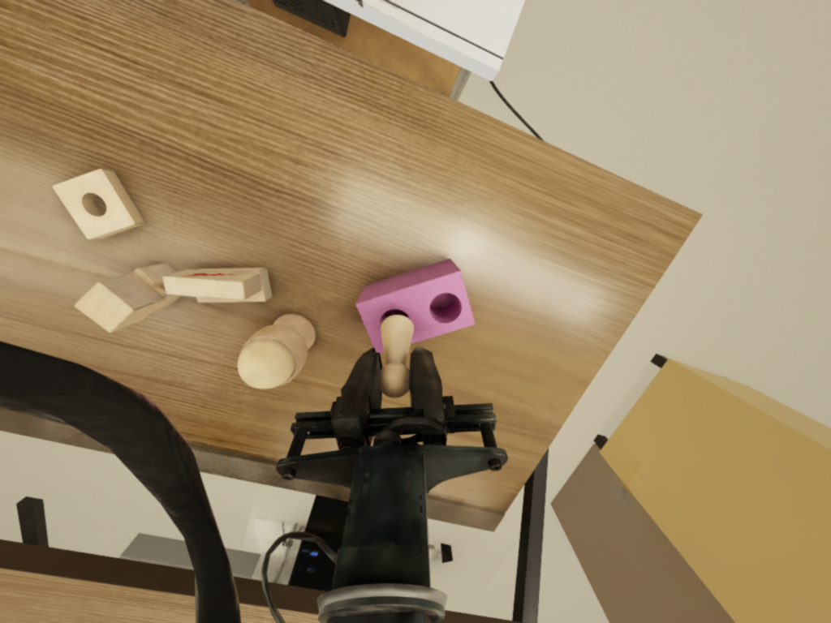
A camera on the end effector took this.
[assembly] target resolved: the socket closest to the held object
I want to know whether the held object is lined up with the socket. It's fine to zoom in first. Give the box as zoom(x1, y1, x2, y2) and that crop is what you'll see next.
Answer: zoom(310, 280, 450, 420)
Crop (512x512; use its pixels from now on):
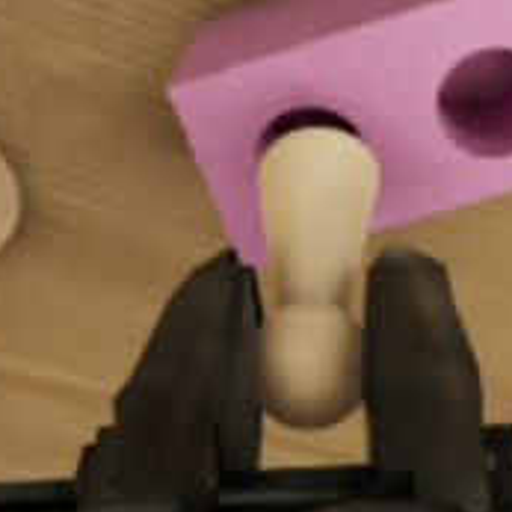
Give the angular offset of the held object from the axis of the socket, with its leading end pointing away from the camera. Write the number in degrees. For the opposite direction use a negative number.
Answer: -14
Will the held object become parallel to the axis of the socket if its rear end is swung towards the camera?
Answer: yes
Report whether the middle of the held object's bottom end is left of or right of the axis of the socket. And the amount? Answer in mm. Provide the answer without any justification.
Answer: 2 mm right
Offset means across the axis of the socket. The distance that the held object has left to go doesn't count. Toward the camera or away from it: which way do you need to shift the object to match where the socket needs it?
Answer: Away
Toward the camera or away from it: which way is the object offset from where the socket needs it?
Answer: Toward
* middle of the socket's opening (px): (311, 161)
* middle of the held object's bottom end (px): (318, 176)
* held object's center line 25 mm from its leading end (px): (315, 259)
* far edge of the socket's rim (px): (307, 213)
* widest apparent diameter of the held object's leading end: 121 px
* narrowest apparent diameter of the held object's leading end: 96 px
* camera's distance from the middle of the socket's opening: 22.3 cm
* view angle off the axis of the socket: 23°
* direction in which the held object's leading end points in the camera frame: [-0.03, -0.56, 0.83]
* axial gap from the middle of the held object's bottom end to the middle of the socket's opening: 16 mm
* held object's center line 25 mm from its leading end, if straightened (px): (315, 232)
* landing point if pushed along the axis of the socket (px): (320, 146)
